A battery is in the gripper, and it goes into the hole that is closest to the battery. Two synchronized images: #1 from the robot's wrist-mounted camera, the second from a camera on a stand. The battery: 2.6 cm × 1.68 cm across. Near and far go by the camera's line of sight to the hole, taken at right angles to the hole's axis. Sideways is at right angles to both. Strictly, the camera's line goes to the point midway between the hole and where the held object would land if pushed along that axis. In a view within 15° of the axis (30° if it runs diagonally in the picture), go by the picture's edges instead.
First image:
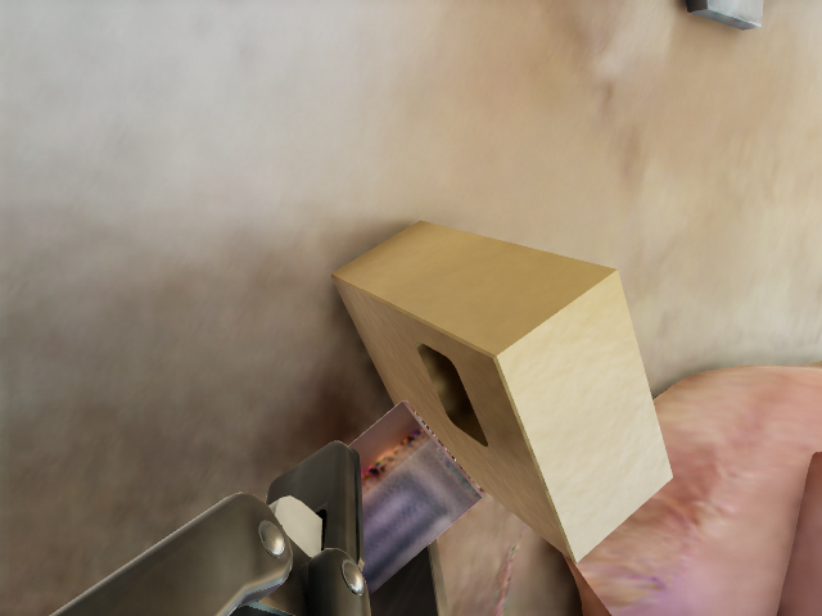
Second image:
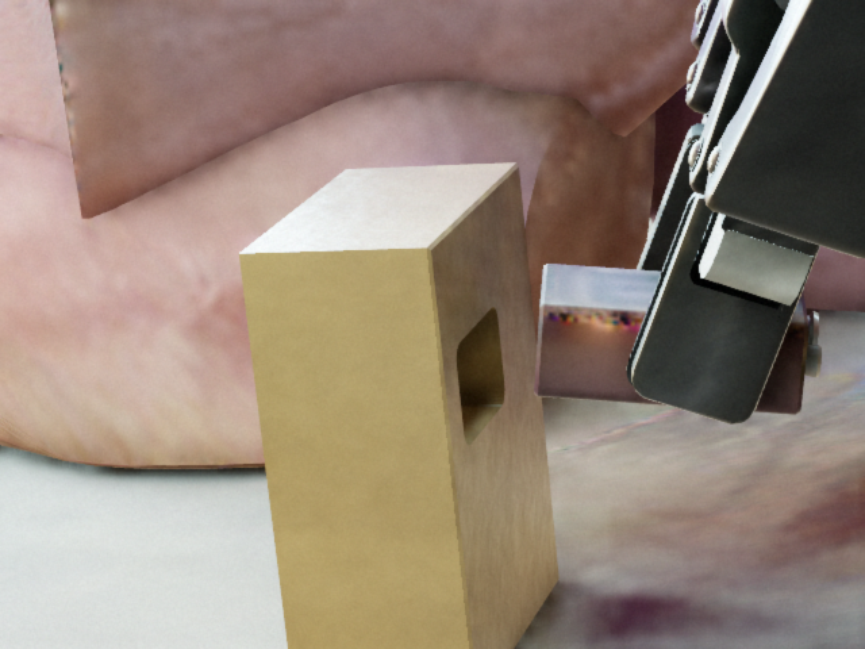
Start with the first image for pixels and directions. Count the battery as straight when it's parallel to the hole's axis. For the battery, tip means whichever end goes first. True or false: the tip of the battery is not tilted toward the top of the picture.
False

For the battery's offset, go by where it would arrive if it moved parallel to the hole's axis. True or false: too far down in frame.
True

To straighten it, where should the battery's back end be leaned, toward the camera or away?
It should be leaned toward the camera.

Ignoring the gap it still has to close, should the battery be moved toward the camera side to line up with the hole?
No
